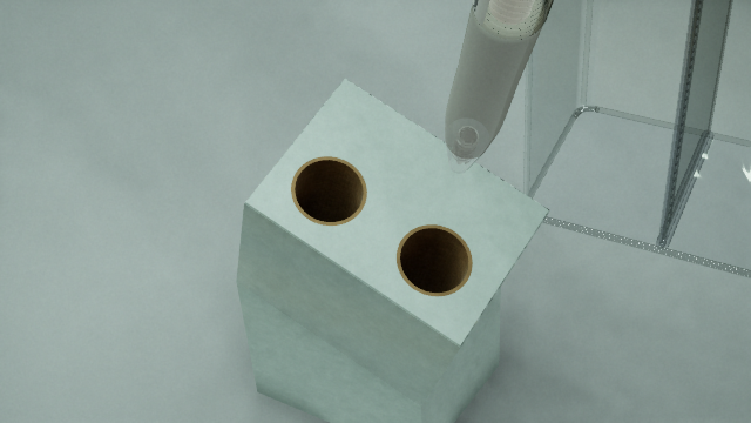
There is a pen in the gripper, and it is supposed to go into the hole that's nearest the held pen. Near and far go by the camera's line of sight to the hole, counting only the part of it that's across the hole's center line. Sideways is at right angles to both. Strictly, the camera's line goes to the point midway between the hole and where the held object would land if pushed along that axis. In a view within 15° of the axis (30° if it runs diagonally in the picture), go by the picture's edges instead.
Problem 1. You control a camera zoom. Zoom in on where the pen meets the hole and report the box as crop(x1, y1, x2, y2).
crop(300, 40, 580, 320)
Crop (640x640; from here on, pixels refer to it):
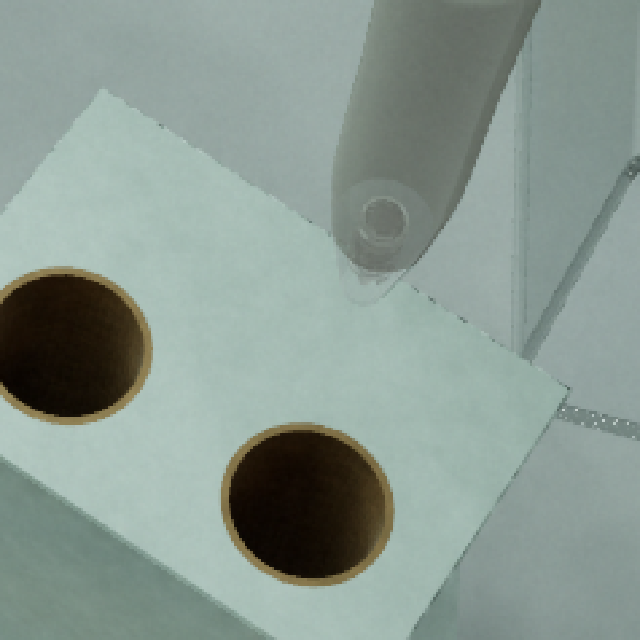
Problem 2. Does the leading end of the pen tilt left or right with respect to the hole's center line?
Right
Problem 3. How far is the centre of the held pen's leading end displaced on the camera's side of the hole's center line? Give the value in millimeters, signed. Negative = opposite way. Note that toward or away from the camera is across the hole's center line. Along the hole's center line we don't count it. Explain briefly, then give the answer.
Leading end at [362, 287], hole at [307, 503]
Gap along the axis ≈ 29.0 mm
Pushed straight in, it lands at [296, 430]
Its miss has a component of 60.8 px away from the camera
Scale that way ≈ 10.14 px/mm
Offset = 60.8 / 10.14 = 6.0 mm
Final answer: -6.0
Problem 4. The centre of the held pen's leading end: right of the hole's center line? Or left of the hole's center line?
Left
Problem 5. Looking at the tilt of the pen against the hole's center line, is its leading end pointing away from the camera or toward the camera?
Away
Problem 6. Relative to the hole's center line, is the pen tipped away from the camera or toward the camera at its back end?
Toward
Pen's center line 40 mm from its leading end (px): [439, 54]
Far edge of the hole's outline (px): [338, 439]
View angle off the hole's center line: 25 deg
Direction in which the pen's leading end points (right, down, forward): [-0.06, 0.35, 0.93]
